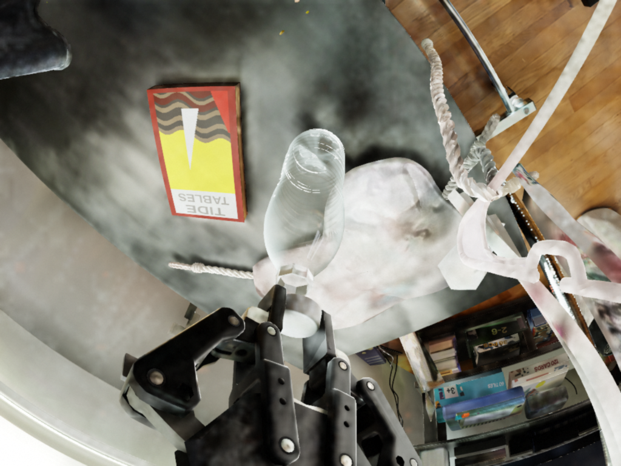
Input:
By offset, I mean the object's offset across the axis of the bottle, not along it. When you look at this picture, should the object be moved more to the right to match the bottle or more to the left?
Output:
left
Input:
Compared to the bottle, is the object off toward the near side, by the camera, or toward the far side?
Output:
Toward the near side, 1.9 mm.
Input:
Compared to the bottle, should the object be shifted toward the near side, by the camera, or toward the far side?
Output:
Toward the far side, 1.9 mm.
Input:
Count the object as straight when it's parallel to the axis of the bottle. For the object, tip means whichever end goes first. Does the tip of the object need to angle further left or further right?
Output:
Further left
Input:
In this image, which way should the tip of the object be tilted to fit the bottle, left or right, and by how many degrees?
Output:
Left, 3 degrees
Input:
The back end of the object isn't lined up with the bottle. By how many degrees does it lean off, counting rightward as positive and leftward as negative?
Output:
-3°
